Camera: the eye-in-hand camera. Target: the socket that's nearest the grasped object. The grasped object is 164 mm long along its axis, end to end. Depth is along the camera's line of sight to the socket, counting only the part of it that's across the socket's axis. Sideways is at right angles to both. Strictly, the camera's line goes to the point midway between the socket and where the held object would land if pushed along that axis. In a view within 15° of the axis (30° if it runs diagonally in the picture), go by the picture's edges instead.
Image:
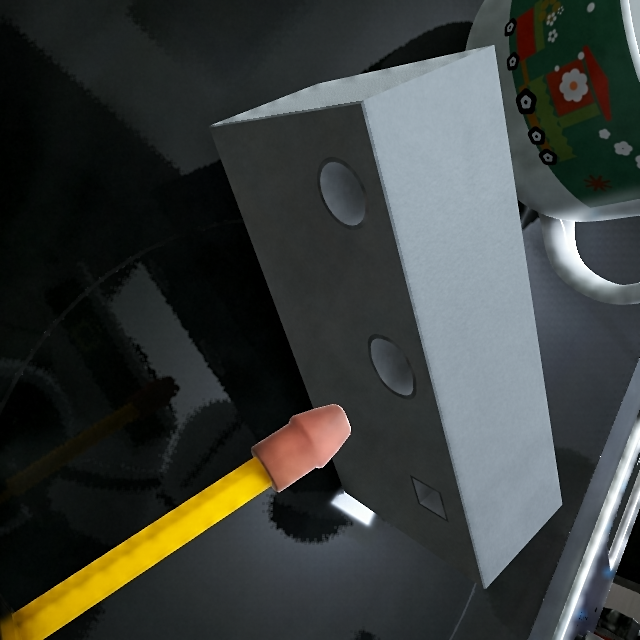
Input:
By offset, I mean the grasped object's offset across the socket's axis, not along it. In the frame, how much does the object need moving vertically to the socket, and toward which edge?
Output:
2.9 mm, toward the top edge

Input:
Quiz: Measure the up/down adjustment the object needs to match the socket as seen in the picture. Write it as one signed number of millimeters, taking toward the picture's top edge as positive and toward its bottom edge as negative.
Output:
+2.9 mm

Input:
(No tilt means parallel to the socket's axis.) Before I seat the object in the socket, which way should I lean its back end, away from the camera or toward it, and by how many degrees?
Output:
Toward the camera, by 8 degrees.

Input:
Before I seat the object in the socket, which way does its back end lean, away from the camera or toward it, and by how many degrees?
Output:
Away from the camera, by 8 degrees.

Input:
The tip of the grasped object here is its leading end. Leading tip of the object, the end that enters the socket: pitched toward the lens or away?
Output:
Toward the lens

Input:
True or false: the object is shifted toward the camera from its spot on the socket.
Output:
True

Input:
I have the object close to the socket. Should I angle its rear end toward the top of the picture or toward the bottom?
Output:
Bottom
